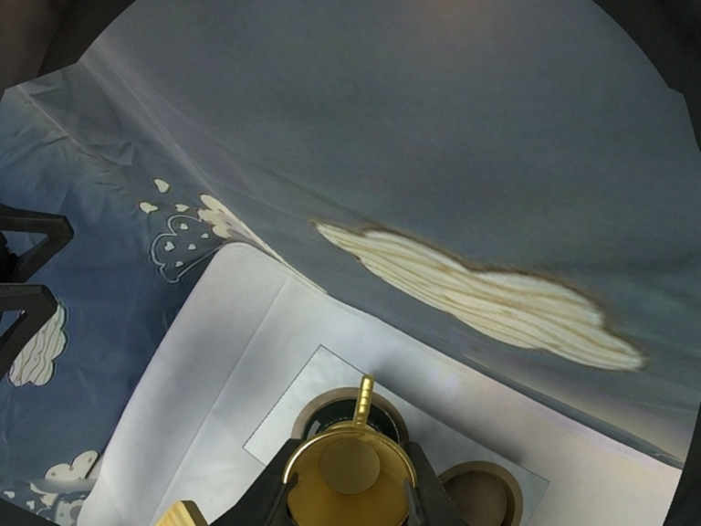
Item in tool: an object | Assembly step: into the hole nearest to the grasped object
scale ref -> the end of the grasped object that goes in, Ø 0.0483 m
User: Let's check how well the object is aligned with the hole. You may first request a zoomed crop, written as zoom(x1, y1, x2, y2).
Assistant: zoom(230, 310, 430, 510)
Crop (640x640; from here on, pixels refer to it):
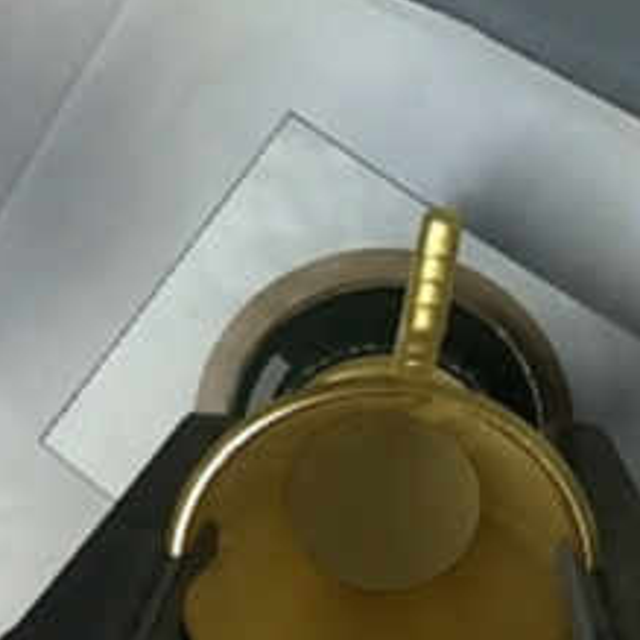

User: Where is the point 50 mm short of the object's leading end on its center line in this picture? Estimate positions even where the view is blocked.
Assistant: [384, 486]

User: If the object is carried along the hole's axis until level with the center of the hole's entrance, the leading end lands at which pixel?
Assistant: [384, 432]

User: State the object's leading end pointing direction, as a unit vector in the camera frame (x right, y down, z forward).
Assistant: [0.00, 0.40, 0.92]

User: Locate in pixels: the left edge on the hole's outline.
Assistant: [225, 427]

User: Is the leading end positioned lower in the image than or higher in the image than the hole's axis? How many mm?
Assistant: 0 mm

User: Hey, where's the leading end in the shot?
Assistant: [384, 435]

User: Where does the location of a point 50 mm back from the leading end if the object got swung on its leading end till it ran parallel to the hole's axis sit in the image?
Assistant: [386, 455]

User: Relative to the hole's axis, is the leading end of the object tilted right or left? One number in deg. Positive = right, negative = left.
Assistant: 0

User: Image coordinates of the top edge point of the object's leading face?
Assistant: [384, 284]

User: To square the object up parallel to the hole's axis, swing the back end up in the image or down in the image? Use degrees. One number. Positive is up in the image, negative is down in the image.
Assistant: +4
